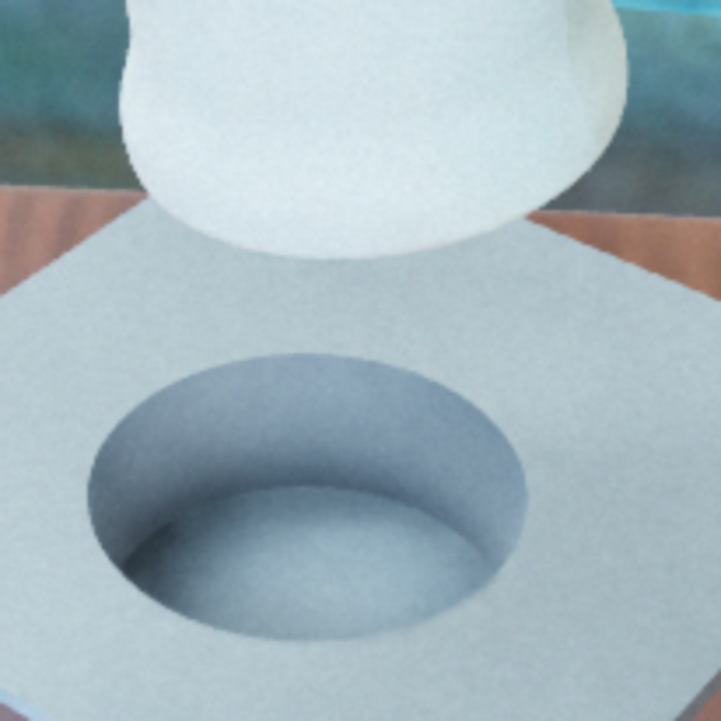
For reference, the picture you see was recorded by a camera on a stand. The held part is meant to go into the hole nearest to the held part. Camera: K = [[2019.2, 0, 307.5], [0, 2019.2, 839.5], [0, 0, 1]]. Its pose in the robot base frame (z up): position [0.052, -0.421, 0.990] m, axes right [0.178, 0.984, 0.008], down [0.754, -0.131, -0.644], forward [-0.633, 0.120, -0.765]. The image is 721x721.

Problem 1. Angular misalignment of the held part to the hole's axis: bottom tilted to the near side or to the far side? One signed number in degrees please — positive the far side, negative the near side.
+2
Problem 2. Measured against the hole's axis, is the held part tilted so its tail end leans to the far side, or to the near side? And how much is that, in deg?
2 deg to the near side
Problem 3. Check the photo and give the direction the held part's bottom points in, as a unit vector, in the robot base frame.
[-0.01, 0.13, -0.99]
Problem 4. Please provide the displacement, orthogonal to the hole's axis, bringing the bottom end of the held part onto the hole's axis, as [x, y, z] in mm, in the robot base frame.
[-0.3, -3.6, 0.0]
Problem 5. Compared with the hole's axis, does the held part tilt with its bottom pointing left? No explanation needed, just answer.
No
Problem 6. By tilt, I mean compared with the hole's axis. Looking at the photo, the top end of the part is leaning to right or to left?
left
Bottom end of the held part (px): (374, 114)
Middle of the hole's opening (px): (307, 487)
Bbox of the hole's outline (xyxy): [88, 354, 527, 641]
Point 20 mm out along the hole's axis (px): (310, 229)
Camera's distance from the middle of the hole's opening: 13.9 cm
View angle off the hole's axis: 50 deg
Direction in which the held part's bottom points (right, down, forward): [0.12, 0.62, 0.78]
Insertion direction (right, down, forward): [-0.01, 0.64, 0.77]
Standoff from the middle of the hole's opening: 27.3 mm
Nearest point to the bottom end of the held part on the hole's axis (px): (311, 117)
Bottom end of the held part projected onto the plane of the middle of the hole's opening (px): (361, 484)
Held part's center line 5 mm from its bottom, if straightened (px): (377, 32)
